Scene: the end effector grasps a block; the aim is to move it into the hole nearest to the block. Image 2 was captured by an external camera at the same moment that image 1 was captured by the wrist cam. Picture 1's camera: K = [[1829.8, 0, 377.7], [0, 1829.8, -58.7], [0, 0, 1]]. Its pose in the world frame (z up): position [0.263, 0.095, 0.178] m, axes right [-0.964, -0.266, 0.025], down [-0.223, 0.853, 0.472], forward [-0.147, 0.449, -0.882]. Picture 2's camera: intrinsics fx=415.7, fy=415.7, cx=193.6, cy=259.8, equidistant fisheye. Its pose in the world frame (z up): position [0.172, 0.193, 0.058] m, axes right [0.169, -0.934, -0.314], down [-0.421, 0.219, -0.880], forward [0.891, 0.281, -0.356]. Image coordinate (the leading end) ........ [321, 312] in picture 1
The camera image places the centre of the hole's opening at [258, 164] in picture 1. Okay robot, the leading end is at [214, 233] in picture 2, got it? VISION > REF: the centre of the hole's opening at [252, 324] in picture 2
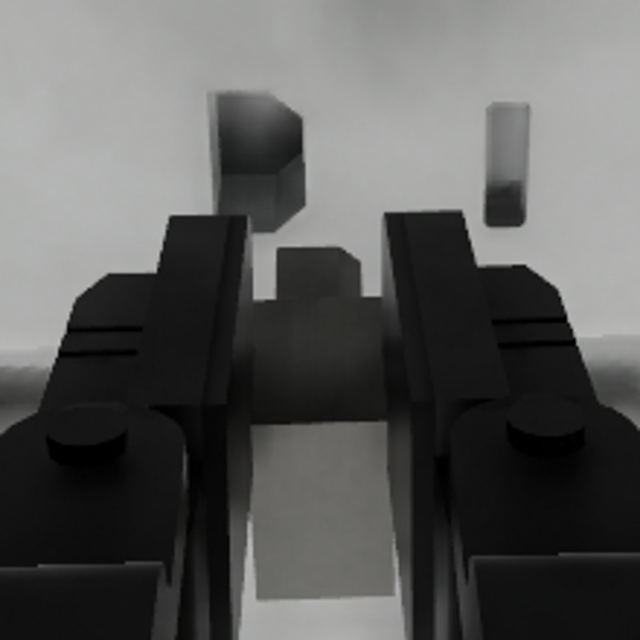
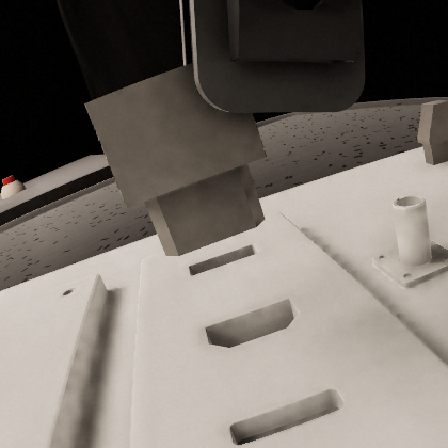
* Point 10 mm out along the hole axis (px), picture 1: [254, 220]
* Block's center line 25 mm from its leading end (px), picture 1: [322, 506]
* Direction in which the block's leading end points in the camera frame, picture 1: [-0.03, -0.49, 0.87]
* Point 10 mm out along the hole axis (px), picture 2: [239, 280]
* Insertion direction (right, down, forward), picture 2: [0.31, 0.88, 0.36]
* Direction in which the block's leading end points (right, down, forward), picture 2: [0.34, 0.87, 0.36]
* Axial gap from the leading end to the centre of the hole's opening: 22.6 mm
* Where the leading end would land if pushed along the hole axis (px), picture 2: [250, 346]
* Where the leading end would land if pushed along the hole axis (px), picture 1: [321, 178]
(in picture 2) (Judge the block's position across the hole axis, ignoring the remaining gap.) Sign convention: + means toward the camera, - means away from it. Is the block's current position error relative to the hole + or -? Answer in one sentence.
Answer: The error is +.
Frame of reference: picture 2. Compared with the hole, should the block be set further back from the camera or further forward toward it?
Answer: Further back
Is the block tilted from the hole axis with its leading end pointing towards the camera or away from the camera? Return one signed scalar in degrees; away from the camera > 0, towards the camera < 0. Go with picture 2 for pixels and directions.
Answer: 0
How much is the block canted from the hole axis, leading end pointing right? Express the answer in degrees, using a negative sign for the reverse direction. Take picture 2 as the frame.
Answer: 1
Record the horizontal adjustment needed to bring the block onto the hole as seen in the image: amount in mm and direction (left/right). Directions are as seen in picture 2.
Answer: 1.6 mm right
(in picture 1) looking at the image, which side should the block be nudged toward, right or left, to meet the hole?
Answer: left
